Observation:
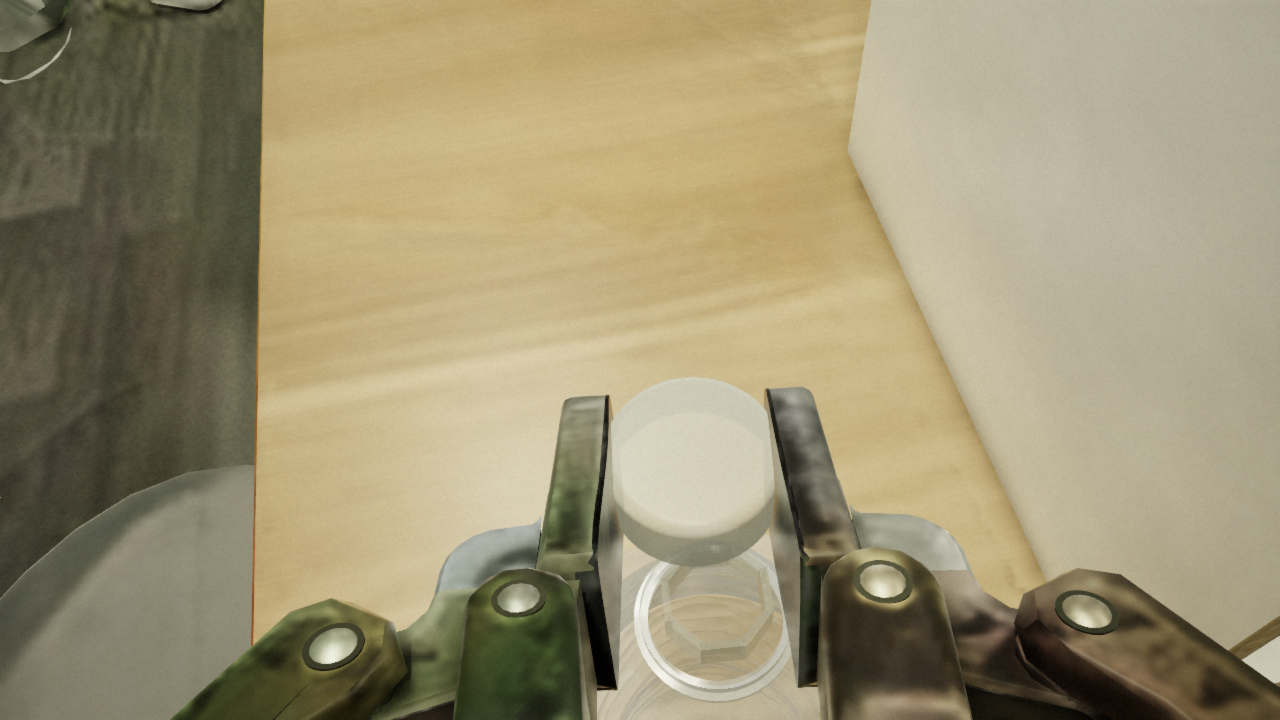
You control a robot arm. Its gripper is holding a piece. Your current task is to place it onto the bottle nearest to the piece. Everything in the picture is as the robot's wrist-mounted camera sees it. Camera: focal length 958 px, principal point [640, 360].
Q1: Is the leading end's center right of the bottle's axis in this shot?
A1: no
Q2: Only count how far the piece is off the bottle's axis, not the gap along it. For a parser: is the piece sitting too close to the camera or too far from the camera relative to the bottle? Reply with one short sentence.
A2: It is too far from the camera.
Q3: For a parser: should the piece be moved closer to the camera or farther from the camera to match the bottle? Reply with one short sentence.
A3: It should be moved closer to the camera.
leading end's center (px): [693, 485]
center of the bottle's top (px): [716, 594]
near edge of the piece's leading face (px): [693, 567]
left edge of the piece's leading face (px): [608, 486]
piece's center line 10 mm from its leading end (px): [692, 452]
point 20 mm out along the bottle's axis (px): [717, 548]
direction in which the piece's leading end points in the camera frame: [0.07, 0.56, 0.82]
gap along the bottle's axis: 32.6 mm
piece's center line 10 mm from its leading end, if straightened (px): [692, 453]
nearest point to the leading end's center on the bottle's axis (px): [717, 515]
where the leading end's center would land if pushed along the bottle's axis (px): [696, 568]
